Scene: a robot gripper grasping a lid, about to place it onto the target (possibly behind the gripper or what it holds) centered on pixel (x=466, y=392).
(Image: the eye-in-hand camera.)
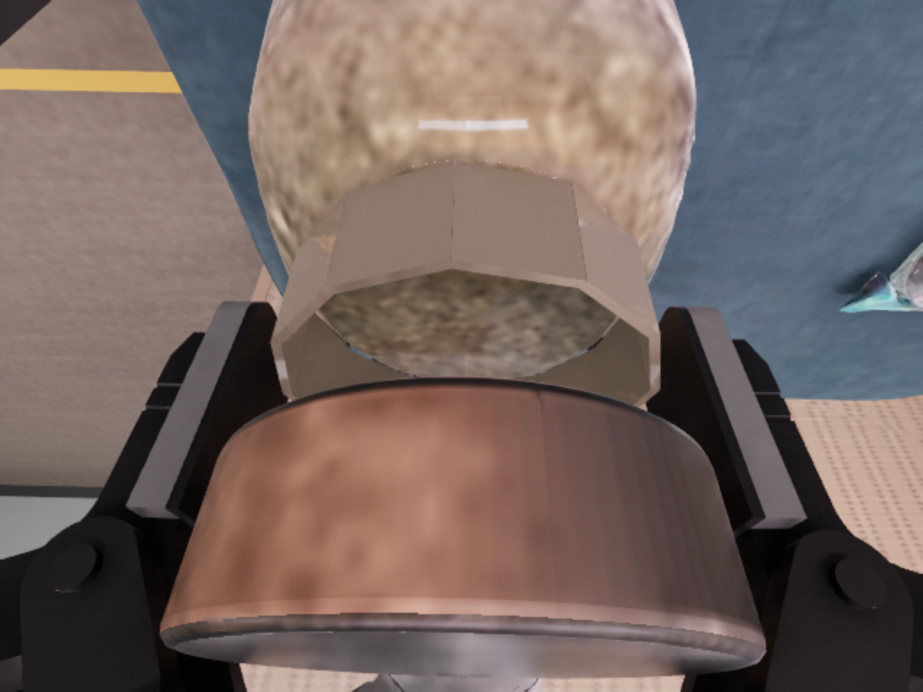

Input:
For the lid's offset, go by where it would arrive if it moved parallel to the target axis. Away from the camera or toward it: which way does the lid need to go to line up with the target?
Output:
toward
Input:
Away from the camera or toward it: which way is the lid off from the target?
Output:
away
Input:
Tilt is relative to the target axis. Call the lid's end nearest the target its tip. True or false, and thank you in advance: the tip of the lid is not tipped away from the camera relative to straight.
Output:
False
